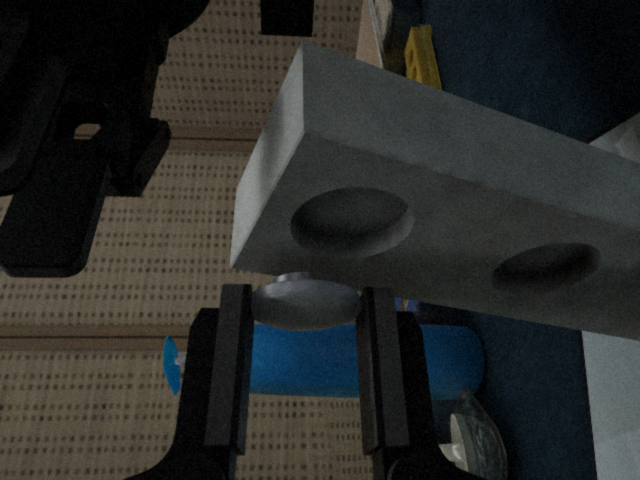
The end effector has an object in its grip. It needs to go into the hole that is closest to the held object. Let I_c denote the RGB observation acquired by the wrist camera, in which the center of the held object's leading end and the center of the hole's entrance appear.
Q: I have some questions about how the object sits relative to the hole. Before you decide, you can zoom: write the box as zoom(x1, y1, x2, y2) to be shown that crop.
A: zoom(160, 100, 500, 440)
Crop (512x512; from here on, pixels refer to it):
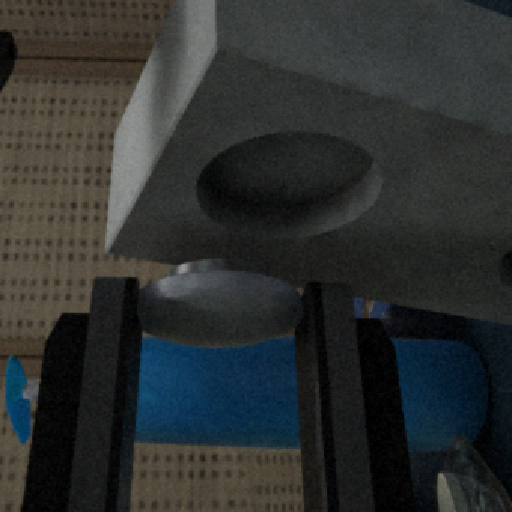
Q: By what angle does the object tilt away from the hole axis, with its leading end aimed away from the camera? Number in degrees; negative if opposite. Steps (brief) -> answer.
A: Leading end at (217, 279)
10 mm back along its center line: (218, 333)
If it were straight, that would be at (218, 331)
The difference has a component of 2.6 px further from the camera
At about 2.37 px/mm, that's 2.6 / 2.37 = 1.1 mm
Its rear end leans asin(1.1 / 10) = 6° that way, so its leading end points nearer to the camera
Answer: -6
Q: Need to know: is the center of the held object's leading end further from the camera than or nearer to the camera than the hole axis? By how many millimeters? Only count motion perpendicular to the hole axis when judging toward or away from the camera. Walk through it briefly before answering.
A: Leading end at (217, 279), hole at (288, 190)
Gap along the axis ≈ 6.7 mm
Pushed straight in, it lands at (217, 247)
Its miss has a component of 53.5 px further from the camera
Scale that way ≈ 3.07 px/mm
Offset = 53.5 / 3.07 = 17.4 mm
Answer: 17.4 mm further
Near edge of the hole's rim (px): (291, 131)
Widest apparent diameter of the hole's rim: 186 px
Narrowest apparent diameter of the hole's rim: 107 px
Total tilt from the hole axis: 6°
